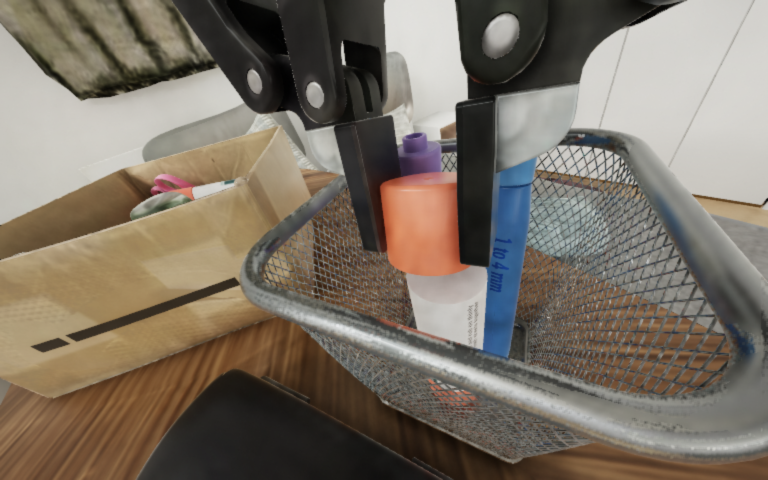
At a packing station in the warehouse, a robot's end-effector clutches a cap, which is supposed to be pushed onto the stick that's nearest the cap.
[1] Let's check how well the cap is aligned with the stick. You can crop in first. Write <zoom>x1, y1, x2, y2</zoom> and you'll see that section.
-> <zoom>330, 110, 540, 320</zoom>
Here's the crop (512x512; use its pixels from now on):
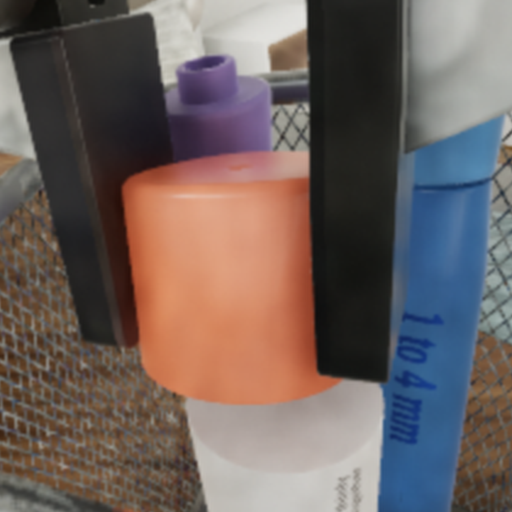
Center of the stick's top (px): x=280, y=395
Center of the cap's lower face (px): x=245, y=352
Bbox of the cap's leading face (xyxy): [141, 313, 357, 406]
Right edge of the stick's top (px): x=382, y=388
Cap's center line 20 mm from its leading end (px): x=241, y=203
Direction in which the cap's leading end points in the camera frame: [0.10, 0.92, 0.37]
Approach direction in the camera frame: [0.21, 0.79, 0.58]
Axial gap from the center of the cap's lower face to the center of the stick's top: 7.4 mm
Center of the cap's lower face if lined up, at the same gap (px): x=277, y=355
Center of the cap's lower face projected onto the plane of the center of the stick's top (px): x=250, y=391
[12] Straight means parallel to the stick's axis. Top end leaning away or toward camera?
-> away
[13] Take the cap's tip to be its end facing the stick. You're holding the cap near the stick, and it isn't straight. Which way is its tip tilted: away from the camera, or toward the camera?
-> toward
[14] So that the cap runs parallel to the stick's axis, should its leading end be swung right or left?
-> Right
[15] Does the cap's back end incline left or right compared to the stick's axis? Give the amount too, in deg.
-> Right, 4 degrees
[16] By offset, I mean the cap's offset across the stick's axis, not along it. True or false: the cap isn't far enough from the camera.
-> False
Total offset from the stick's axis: 4.2 mm
